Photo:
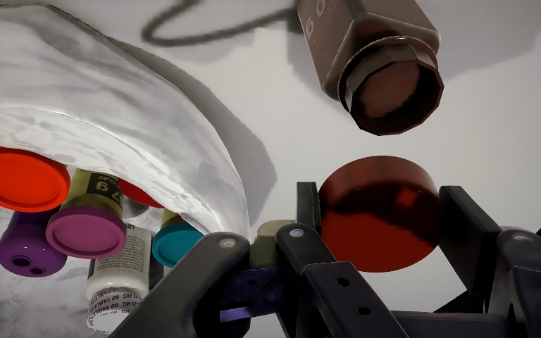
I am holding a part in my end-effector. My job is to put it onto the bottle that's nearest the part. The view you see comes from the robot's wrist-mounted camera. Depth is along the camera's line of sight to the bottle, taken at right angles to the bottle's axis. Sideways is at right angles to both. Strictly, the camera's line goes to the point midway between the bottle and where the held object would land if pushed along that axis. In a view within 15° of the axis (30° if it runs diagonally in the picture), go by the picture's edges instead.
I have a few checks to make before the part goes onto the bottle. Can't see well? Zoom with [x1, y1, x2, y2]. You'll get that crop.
[210, 0, 510, 300]
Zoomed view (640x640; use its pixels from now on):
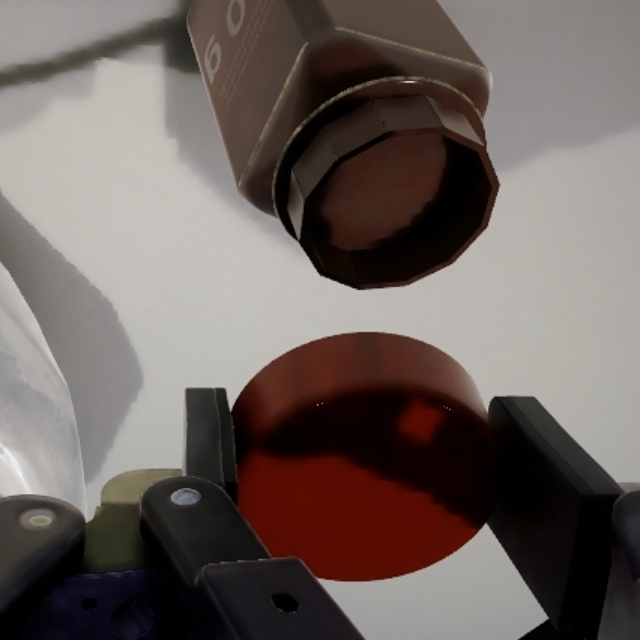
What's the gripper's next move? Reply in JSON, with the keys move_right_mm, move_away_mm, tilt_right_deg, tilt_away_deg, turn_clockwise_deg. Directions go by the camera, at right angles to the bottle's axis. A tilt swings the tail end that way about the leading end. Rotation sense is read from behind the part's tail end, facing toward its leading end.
{"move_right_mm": 22.1, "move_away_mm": -8.7, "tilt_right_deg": 3, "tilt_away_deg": 13, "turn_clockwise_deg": 0}
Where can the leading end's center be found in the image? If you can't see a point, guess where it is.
x=352, y=436
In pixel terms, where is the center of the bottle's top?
x=398, y=214
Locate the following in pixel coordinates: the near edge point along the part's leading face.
x=309, y=339
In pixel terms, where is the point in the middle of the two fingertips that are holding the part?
x=347, y=436
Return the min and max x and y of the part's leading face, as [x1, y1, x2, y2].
[225, 330, 483, 527]
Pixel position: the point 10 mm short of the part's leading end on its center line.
x=361, y=475
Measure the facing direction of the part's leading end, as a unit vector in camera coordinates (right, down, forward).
[0.05, -0.57, 0.82]
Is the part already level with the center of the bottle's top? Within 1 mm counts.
no
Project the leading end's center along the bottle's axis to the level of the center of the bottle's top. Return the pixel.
x=302, y=290
